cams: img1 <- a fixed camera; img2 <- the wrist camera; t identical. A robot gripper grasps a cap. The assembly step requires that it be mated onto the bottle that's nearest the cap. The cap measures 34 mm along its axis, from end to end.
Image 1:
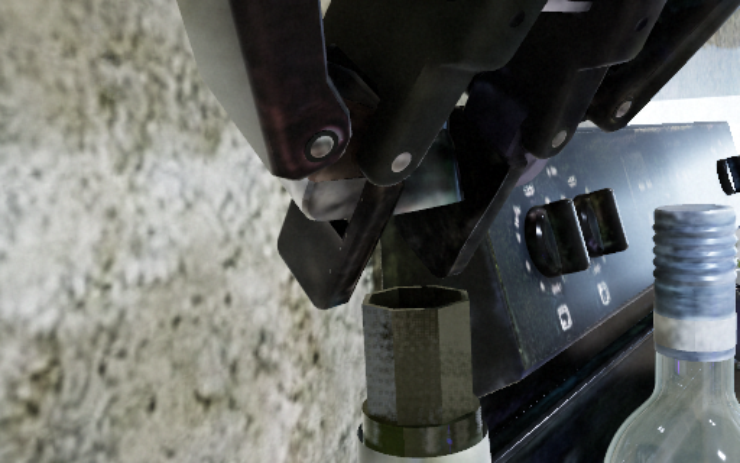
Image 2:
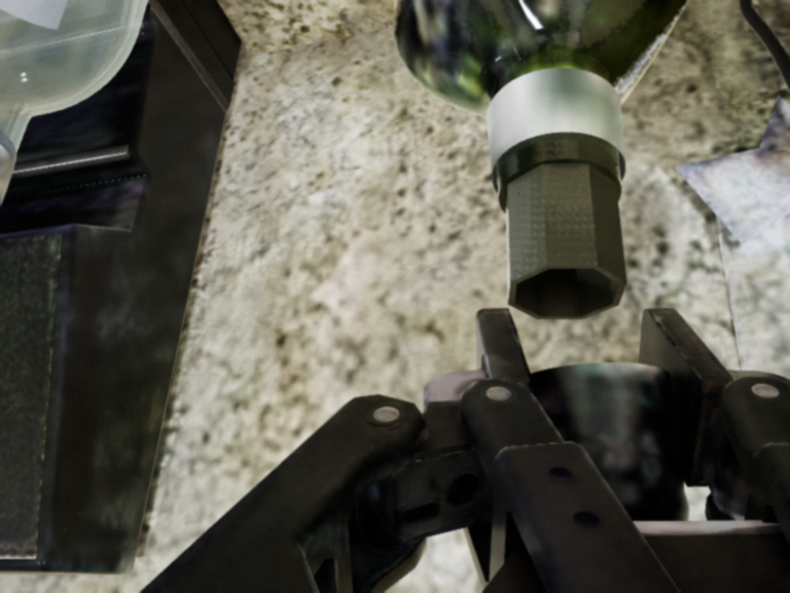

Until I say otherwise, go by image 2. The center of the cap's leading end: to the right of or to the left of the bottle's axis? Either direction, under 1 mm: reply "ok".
right
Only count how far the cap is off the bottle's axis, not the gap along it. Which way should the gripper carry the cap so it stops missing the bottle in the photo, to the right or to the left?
It should carry it to the left.
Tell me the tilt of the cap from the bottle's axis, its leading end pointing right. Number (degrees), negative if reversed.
-1
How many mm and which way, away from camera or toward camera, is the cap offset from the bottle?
1.5 mm away from the camera.
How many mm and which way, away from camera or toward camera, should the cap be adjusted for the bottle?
1.5 mm toward the camera.
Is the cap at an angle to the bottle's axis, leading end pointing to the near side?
yes
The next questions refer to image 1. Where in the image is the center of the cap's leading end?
[395, 212]
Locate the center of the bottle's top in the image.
[415, 297]
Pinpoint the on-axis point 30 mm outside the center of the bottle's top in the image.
[408, 165]
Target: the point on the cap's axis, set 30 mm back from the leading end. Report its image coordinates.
[370, 78]
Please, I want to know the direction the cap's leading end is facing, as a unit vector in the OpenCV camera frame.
[0.19, 0.98, 0.05]
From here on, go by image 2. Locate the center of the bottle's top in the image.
[565, 294]
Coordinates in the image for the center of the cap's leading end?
[590, 382]
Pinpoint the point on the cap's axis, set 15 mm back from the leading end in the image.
[597, 458]
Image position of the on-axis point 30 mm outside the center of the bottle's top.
[574, 429]
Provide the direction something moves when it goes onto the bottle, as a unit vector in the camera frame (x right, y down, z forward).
[0.05, -0.88, 0.48]
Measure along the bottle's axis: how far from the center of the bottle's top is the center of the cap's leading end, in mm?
19.9 mm
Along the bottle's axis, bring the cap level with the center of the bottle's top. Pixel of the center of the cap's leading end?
[583, 296]
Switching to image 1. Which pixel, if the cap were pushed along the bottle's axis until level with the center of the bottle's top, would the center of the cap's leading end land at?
[400, 299]
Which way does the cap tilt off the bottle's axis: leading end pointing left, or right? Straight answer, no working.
right
